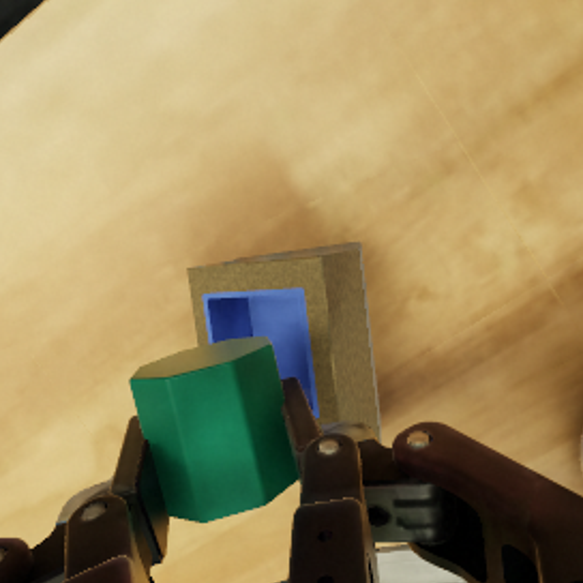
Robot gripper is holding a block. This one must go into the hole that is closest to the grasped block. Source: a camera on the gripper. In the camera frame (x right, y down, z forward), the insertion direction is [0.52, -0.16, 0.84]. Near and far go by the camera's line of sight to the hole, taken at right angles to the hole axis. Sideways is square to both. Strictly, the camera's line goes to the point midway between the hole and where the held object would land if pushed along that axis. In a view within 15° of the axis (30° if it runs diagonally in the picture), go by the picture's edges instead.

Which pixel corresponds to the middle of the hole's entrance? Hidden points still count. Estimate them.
(257, 353)

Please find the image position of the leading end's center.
(263, 396)

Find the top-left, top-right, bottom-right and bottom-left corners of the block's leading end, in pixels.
(227, 338), (271, 334), (299, 456), (255, 452)

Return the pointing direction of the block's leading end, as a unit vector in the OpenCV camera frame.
[0.58, -0.21, 0.79]

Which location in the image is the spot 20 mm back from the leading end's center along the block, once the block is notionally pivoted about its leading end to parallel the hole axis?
(219, 419)

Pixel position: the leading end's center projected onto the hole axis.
(227, 365)

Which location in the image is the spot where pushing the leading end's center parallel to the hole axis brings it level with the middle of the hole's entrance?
(292, 381)

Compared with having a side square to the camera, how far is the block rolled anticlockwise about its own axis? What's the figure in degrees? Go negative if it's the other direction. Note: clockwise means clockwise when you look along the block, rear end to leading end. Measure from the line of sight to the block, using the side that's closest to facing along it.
-20

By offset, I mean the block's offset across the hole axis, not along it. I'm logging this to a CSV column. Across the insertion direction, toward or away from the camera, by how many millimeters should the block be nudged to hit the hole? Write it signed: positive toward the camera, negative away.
-8

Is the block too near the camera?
Yes

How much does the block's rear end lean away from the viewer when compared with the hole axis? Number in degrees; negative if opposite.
6

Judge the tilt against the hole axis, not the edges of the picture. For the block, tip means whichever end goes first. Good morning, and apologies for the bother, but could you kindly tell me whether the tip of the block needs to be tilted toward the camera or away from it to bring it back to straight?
Away

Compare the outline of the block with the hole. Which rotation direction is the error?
Counterclockwise
